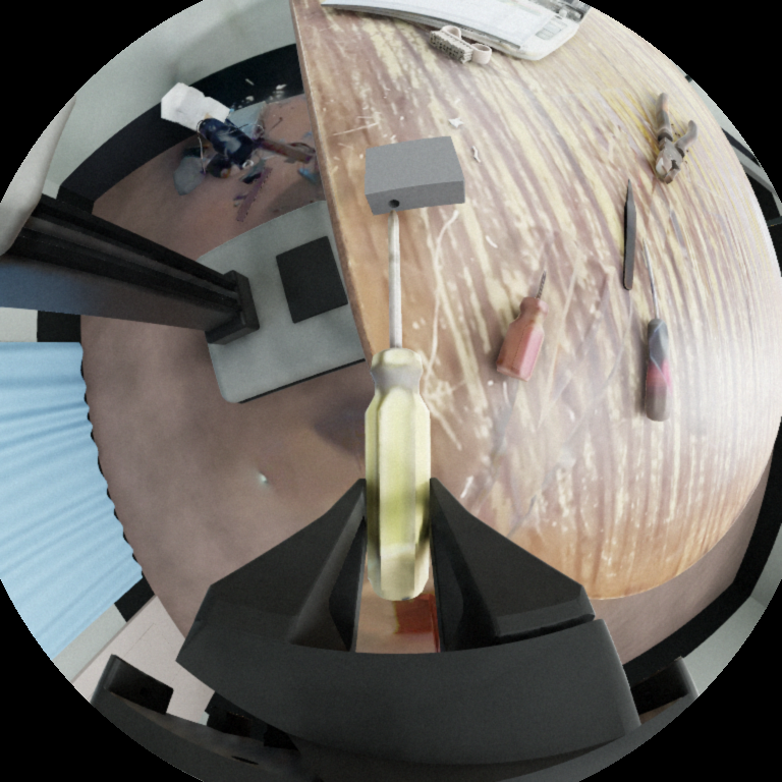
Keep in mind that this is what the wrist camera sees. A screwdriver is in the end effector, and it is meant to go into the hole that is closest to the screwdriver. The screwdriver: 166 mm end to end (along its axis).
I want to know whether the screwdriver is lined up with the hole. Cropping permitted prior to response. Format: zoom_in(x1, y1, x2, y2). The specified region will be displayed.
zoom_in(340, 160, 450, 270)
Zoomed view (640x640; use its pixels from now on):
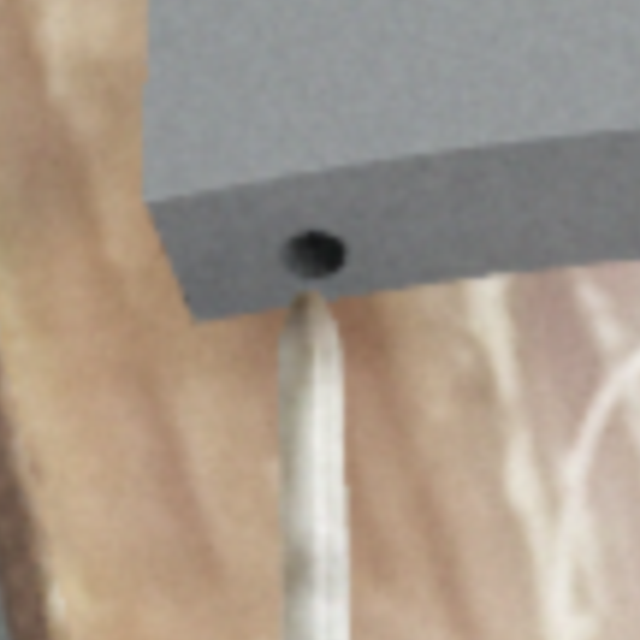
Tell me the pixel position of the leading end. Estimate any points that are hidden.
(308, 294)
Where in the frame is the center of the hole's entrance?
(312, 255)
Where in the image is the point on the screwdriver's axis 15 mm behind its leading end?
(310, 435)
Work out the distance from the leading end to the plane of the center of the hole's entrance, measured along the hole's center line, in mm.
7
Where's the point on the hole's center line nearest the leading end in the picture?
(315, 308)
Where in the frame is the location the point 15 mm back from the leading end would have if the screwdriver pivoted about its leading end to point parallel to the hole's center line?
(315, 426)
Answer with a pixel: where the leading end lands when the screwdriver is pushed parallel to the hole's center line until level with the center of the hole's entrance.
(304, 241)
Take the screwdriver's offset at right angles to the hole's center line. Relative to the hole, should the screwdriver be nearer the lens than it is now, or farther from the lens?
Farther
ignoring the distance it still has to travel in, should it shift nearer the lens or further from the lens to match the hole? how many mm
further from the lens, 2 mm
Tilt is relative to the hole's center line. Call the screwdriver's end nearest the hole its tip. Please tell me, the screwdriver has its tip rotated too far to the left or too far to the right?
Too far to the right.
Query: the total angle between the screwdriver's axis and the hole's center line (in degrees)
4
